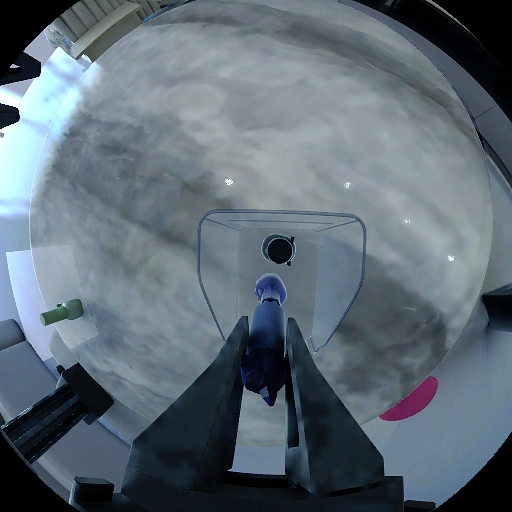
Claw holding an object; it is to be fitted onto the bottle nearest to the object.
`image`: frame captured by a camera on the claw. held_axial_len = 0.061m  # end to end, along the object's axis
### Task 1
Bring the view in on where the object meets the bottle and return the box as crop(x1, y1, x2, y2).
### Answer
crop(210, 240, 330, 360)
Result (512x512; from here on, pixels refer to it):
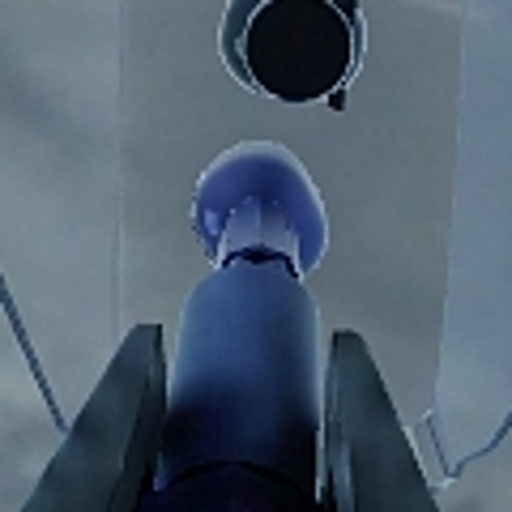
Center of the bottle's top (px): (257, 286)
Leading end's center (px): (250, 322)
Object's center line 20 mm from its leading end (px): (243, 407)
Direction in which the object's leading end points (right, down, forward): [0.10, -0.30, 0.95]
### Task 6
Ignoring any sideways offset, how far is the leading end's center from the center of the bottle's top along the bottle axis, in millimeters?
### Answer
Unclear from this far: roughly 25 to 42 mm. A closer look would help.
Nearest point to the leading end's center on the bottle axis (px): (252, 341)
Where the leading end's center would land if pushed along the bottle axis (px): (255, 270)
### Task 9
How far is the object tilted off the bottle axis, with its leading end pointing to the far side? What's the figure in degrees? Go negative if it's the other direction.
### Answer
-14
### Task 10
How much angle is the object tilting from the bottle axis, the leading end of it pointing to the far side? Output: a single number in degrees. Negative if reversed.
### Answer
-14
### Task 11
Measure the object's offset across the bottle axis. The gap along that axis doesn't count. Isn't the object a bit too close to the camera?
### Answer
Yes
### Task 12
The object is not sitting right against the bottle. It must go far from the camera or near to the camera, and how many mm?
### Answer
Far from the camera, by 3 mm.
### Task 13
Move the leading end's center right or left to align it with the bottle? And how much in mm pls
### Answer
1 mm right
